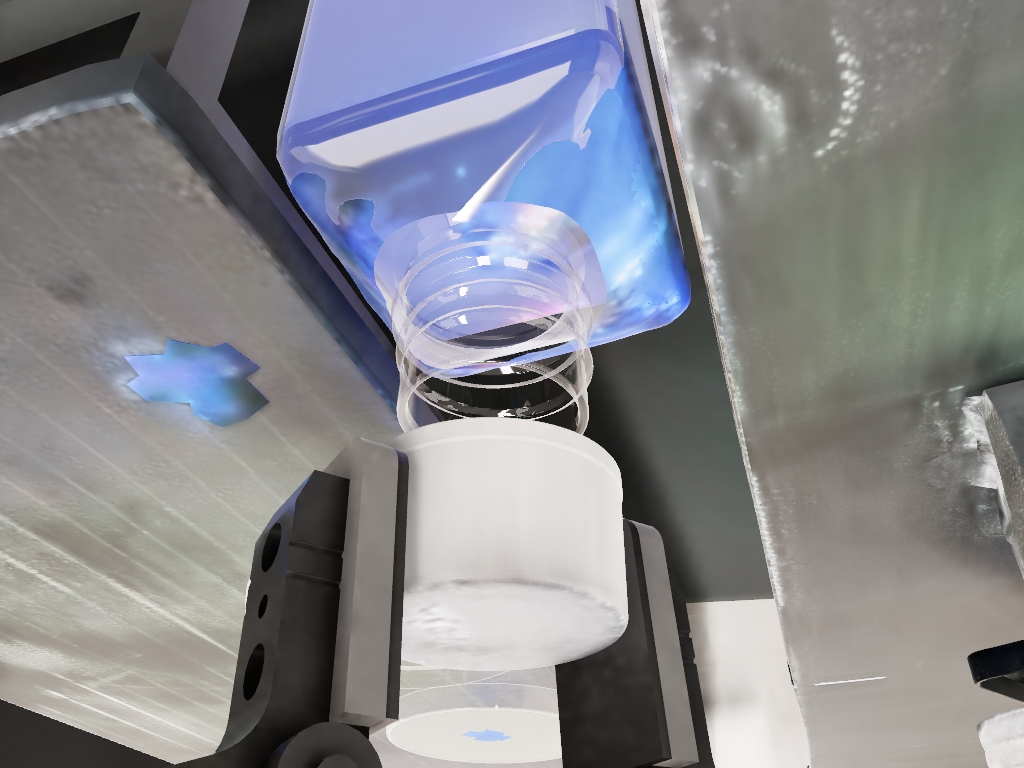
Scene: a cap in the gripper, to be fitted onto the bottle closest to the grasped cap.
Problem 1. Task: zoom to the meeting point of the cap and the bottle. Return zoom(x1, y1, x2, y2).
zoom(210, 100, 780, 670)
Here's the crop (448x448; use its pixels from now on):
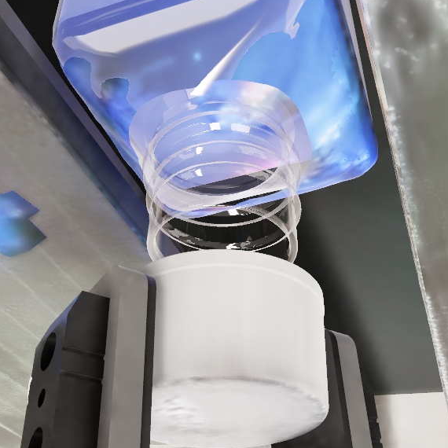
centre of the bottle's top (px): (221, 252)
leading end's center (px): (220, 303)
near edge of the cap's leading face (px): (221, 247)
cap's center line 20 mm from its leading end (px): (220, 399)
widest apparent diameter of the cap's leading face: 205 px
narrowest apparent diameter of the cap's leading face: 98 px
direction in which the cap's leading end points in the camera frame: [-0.01, -0.82, 0.57]
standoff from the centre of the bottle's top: 16 mm
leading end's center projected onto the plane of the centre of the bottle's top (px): (221, 236)
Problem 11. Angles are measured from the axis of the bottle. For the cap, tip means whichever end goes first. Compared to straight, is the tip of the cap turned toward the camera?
Yes
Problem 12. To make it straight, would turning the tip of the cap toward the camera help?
No
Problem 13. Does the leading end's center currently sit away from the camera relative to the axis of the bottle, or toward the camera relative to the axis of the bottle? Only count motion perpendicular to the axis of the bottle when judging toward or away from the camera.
toward
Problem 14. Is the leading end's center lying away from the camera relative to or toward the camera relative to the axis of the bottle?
toward
